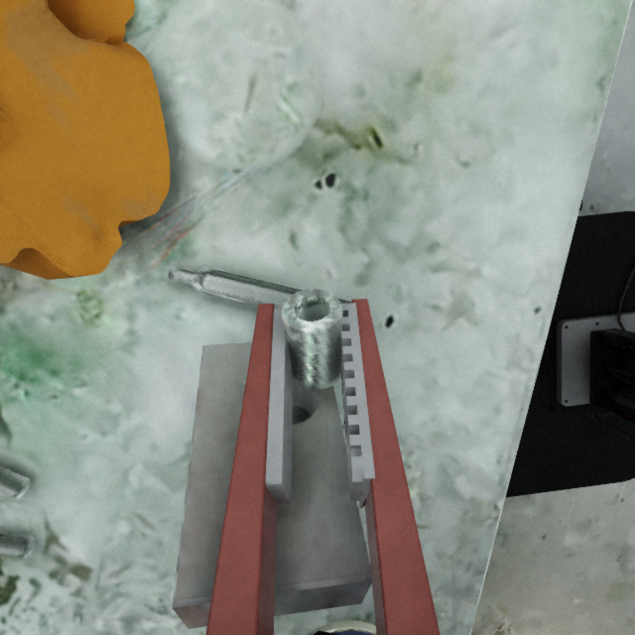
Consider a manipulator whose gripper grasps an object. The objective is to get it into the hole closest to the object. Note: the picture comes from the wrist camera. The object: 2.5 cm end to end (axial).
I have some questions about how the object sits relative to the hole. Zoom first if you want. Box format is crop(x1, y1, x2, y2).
crop(200, 210, 430, 440)
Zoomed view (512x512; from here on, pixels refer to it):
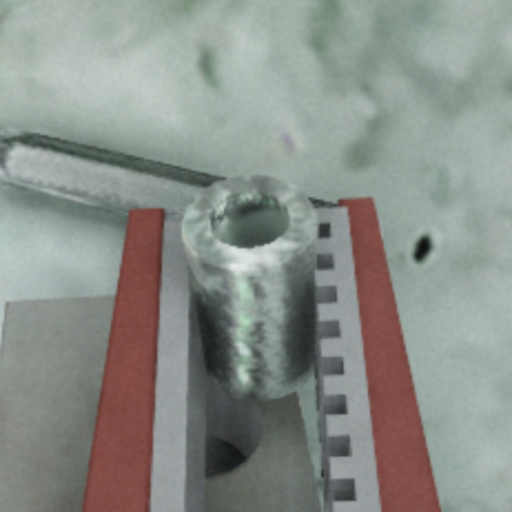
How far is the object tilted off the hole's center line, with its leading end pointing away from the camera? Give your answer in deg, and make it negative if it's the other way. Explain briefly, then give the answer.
If it were straight, the object would be seen about 40° from end-on
It's seen about 33° from end-on
Its rear end leans 40 - 33 = 7° nearer to the camera, so its leading end points further from the camera
So: 7
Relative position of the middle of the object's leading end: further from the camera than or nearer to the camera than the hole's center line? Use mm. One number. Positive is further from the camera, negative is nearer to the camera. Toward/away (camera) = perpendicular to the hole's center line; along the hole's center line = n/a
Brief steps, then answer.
Leading end at [260, 358], hole at [192, 423]
Gap along the axis ≈ 12.6 mm
Pushed straight in, it lands at [255, 420]
Its miss has a component of 5.0 px further from the camera
Scale that way ≈ 6.3 px/mm
Offset = 5.0 / 6.3 = 0.8 mm
So: 0.8
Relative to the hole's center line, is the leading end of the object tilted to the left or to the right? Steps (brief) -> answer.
Leading end at [260, 358]
20 mm back along its center line: [251, 252]
If it were straight, that would be at [270, 235]
The difference has a component of 18.8 px to the left
At about 9.48 px/mm, that's 18.8 / 9.48 = 2.0 mm
Its rear end leans asin(2.0 / 20) = 6° that way, so its leading end points to the right
So: Right
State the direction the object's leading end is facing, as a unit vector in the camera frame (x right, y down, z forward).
[0.05, 0.66, 0.75]
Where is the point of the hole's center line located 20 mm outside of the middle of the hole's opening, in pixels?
[192, 318]
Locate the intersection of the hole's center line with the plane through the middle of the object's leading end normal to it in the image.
[192, 360]
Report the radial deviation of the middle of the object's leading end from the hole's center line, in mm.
8.3 mm
